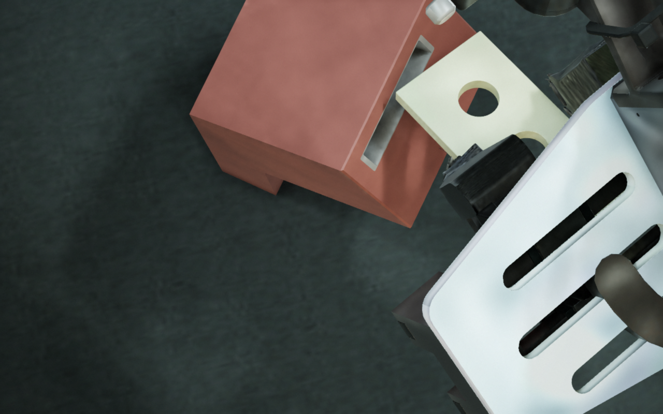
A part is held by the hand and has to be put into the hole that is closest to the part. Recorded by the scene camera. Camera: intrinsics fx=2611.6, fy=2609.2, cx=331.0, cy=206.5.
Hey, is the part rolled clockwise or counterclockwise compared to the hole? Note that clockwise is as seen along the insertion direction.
clockwise
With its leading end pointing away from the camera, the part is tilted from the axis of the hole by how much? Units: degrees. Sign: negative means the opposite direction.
-7
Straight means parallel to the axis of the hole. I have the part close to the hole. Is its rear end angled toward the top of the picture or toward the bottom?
Bottom
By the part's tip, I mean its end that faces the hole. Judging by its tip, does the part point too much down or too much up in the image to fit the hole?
up
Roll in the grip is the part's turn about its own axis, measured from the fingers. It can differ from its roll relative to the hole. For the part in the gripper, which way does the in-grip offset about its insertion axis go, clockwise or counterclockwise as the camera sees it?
clockwise
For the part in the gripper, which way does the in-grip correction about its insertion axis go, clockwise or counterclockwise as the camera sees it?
counterclockwise
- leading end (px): [437, 64]
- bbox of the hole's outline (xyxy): [363, 39, 431, 166]
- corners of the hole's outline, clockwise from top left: [418, 39], [431, 52], [376, 166], [363, 154]
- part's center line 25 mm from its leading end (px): [498, 127]
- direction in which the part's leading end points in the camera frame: [-0.64, -0.69, 0.35]
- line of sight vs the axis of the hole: 59°
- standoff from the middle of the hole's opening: 8.5 mm
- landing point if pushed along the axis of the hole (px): [412, 55]
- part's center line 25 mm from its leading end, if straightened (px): [514, 90]
